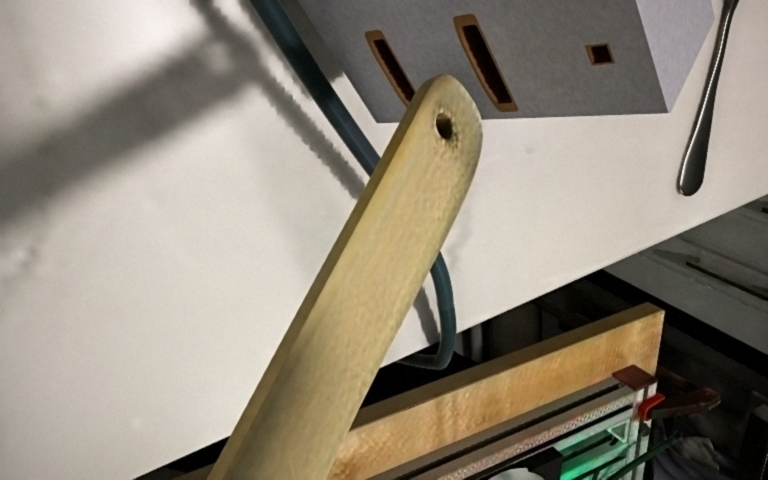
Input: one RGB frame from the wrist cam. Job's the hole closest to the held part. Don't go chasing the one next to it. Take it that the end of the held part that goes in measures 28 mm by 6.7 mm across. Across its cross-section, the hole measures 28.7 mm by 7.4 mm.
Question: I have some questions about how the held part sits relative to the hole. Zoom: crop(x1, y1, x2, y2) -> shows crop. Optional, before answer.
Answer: crop(210, 0, 640, 430)
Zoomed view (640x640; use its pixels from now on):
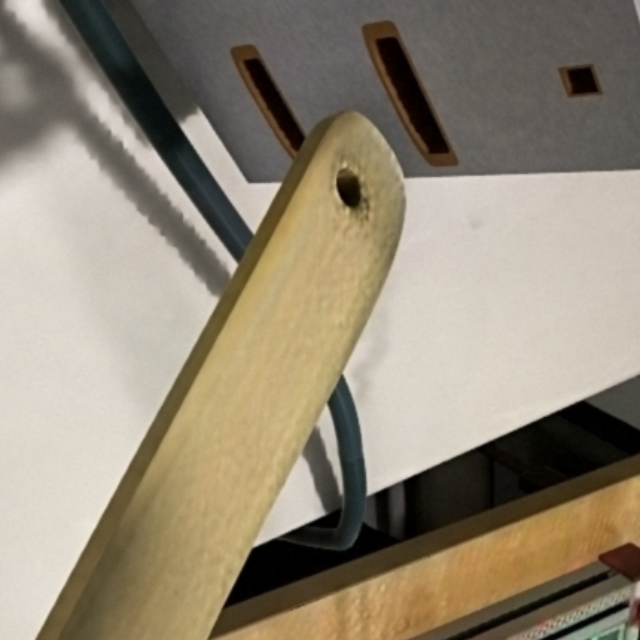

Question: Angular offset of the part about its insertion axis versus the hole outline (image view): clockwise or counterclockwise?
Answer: counterclockwise

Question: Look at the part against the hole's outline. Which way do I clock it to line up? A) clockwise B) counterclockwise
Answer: A

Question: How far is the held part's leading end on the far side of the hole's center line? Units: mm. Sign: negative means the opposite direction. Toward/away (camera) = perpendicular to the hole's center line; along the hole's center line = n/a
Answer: +1

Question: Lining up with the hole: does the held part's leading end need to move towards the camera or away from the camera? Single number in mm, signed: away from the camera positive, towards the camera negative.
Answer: -1

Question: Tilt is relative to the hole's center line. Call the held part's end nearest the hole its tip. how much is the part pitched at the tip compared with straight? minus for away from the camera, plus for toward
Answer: -9°

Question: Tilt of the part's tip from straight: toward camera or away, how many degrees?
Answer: Away, 9°

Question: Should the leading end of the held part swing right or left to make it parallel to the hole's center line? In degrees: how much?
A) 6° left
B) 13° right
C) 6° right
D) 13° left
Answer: C

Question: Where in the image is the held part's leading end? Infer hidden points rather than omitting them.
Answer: (375, 143)

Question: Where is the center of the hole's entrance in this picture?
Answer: (409, 98)

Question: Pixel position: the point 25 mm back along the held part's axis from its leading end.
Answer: (333, 230)

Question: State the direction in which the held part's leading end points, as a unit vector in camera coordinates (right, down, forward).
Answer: [0.37, -0.75, 0.55]

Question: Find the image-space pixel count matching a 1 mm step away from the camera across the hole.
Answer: 3.5

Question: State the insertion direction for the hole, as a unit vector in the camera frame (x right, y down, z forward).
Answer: [0.50, -0.75, 0.42]

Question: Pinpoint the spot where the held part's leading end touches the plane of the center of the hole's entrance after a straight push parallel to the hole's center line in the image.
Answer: (406, 98)

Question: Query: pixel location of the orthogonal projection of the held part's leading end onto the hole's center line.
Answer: (378, 143)
